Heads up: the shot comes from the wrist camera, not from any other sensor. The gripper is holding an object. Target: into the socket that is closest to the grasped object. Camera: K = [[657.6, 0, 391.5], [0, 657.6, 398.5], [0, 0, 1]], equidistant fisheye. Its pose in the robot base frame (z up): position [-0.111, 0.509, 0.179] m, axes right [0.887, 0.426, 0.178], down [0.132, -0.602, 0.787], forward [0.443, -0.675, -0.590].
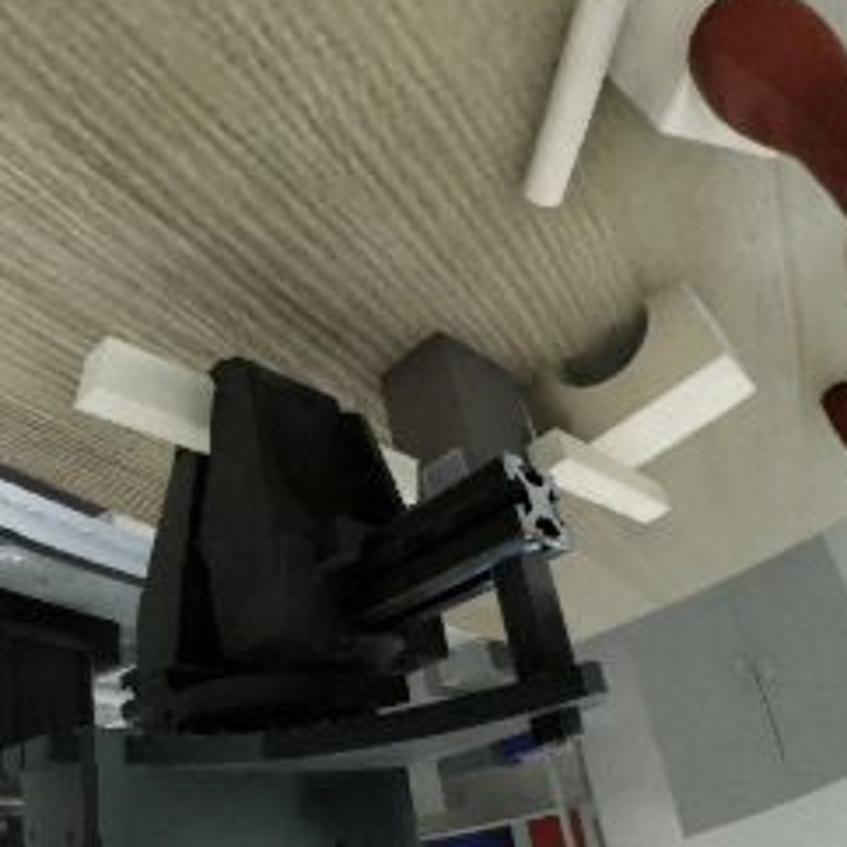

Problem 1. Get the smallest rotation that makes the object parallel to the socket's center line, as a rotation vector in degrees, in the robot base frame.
[0, 1, 0]

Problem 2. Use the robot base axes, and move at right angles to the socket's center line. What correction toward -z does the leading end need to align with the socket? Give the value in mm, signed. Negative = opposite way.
+4.9

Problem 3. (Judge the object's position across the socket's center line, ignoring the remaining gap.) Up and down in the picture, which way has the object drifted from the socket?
Down

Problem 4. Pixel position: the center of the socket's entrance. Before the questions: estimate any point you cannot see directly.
x=445, y=481

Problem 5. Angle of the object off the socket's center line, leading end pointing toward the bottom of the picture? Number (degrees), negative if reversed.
+1

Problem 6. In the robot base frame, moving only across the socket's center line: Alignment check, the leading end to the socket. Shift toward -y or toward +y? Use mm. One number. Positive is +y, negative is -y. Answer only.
+0.4

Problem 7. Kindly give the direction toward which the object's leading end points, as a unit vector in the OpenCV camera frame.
[0.71, 0.33, 0.62]

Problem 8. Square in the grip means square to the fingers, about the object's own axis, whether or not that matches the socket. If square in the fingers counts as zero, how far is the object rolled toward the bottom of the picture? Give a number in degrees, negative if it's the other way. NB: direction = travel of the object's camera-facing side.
+14

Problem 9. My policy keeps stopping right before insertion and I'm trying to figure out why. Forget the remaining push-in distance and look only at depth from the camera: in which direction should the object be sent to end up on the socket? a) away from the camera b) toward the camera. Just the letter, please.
a

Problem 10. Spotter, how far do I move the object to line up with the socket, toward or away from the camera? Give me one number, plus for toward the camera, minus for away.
-2.9 mm

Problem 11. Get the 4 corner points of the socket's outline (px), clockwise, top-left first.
x=424, y=472, x=458, y=450, x=469, y=491, x=433, y=513

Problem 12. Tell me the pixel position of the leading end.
x=401, y=485

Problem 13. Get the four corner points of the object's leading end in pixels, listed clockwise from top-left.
x=386, y=469, x=418, y=458, x=418, y=503, x=385, y=512

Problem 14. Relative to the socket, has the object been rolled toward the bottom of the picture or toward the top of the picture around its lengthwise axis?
down

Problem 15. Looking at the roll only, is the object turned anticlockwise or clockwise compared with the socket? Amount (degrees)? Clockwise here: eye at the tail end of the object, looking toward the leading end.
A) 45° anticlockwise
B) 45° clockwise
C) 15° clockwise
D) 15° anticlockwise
C

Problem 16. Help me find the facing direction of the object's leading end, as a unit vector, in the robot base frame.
[0.95, -0.31, 0.02]

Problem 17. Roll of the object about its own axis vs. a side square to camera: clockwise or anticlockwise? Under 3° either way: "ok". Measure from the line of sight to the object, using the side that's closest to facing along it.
anticlockwise

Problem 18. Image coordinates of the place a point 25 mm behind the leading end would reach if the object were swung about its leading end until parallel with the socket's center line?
x=309, y=454

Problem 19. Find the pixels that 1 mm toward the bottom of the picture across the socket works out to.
4.3

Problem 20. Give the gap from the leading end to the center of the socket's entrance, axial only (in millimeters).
15.7

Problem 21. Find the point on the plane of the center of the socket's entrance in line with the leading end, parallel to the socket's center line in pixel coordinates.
x=449, y=501

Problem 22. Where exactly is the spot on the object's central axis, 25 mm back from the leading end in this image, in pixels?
x=308, y=453
